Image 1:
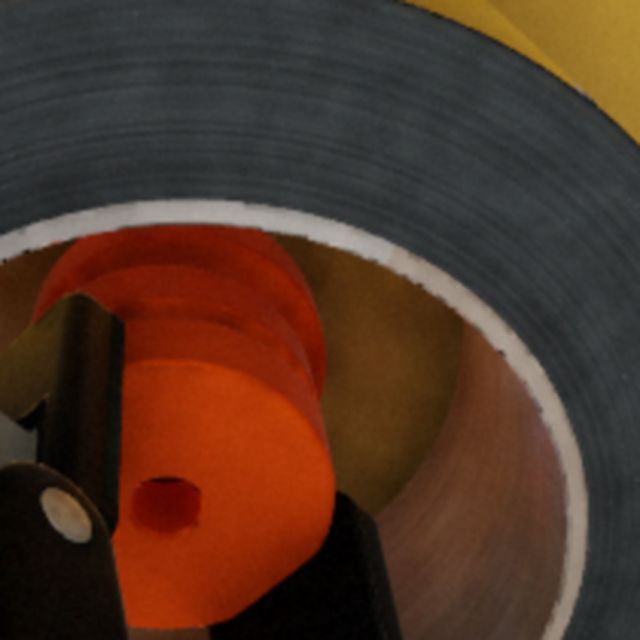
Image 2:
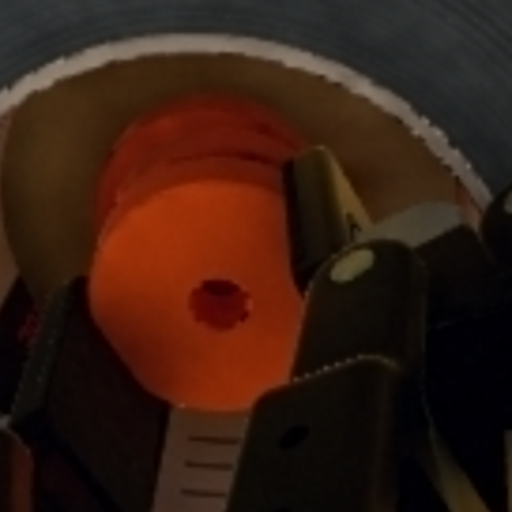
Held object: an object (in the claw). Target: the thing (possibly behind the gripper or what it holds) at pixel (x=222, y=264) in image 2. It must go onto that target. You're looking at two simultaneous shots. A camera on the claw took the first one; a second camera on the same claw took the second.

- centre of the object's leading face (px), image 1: (165, 454)
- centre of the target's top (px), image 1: (164, 442)
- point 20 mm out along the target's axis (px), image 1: (169, 544)
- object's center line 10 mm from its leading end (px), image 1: (166, 507)
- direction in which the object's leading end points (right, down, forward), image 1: [-0.04, -0.42, 0.91]
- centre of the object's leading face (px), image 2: (220, 271)
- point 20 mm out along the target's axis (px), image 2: (212, 328)
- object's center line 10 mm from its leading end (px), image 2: (219, 304)
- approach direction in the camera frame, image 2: [-0.03, -0.27, 0.96]
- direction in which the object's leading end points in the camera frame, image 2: [-0.08, -0.30, 0.95]
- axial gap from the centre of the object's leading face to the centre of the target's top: 2.6 mm
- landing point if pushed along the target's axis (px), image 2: (221, 264)
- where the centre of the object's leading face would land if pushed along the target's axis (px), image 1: (165, 442)
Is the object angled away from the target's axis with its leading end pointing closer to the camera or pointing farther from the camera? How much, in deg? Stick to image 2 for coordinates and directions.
closer, 1.3 degrees
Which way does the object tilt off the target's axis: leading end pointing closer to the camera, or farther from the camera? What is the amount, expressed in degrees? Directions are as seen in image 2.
closer, 1.3 degrees
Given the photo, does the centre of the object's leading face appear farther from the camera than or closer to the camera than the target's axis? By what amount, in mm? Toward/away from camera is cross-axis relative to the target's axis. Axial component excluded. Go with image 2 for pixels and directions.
closer, 0.1 mm
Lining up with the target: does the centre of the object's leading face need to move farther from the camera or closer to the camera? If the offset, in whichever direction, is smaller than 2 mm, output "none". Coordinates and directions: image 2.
none
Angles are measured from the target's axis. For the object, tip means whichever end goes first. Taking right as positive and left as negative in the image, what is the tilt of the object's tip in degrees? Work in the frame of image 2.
-3.3°
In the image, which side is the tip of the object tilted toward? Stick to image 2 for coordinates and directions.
Left
